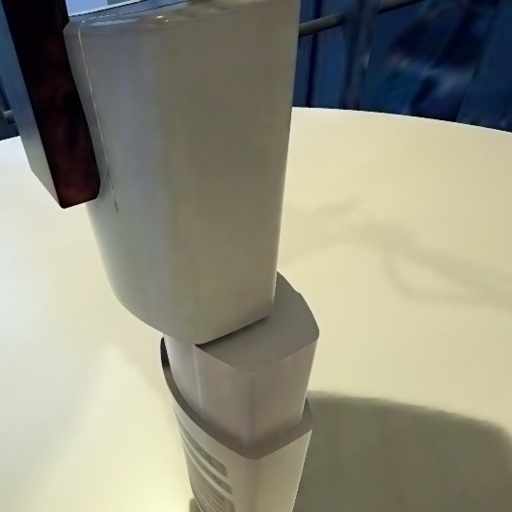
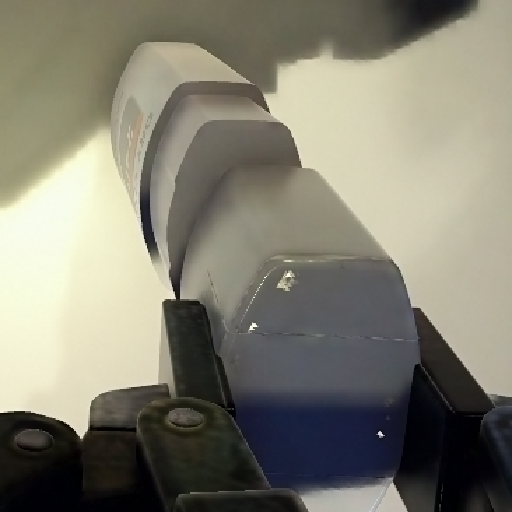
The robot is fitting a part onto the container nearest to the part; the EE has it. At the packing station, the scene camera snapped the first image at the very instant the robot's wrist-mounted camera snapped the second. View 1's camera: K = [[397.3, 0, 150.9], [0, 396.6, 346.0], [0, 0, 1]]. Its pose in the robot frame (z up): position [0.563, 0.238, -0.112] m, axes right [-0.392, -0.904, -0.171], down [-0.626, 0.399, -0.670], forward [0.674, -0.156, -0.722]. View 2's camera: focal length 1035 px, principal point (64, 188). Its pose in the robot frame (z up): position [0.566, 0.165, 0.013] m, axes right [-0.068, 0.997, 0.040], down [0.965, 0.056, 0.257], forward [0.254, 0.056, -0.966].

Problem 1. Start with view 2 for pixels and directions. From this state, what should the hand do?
Swing the part's rear end 3.0° right and 3.0° toward the top of the picture, pivoting on its leading end. Shift the part 5 mm left and 10 mm toward the top of the picture. Then slide it straight on.
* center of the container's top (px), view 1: (224, 293)
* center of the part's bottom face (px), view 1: (178, 272)
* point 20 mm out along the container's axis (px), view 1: (219, 202)
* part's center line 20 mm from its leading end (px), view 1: (166, 178)
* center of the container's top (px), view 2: (236, 228)
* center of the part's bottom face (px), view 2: (261, 284)
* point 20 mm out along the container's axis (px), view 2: (260, 264)
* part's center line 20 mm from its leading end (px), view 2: (282, 332)
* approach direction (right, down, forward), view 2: [-0.04, -0.26, 0.97]
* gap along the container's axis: 2 mm
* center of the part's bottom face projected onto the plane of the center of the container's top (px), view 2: (259, 280)
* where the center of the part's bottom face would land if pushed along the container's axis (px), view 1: (179, 279)

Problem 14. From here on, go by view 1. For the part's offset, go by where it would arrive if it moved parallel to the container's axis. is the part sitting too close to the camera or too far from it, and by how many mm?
too far from the camera, 7 mm

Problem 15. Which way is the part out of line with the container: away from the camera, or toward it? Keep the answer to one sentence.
It is out of line away from the camera.
